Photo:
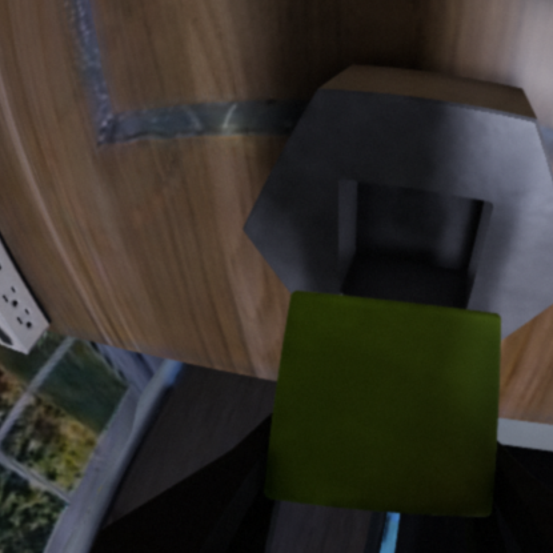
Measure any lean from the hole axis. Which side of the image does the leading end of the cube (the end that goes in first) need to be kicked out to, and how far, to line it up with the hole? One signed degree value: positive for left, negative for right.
-8°
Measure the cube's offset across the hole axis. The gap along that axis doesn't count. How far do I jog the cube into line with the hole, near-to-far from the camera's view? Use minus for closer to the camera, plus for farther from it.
+1 mm
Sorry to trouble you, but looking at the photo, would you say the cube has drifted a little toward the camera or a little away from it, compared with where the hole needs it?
toward
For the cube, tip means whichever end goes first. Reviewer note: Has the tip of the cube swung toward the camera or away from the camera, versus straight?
The tip has swung 26° toward the camera.
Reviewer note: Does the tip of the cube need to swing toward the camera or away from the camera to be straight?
The tip needs to swing 26° away from the camera.
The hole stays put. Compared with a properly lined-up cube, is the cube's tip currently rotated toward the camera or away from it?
The tip is rotated 26° toward the camera.
